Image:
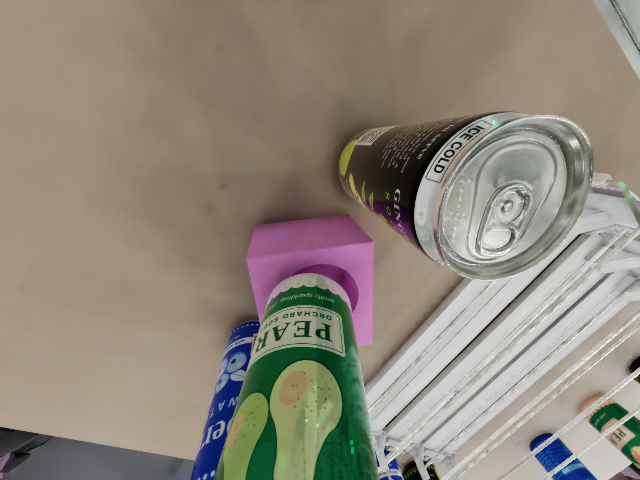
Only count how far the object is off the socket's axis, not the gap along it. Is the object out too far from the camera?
No

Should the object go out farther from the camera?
Yes

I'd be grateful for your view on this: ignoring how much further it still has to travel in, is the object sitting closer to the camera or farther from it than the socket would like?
closer

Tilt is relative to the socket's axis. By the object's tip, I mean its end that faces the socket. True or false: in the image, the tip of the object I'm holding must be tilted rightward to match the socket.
False

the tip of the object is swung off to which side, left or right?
right

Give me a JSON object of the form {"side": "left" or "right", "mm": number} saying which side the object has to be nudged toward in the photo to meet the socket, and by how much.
{"side": "right", "mm": 7}

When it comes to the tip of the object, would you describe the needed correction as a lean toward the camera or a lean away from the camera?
Away
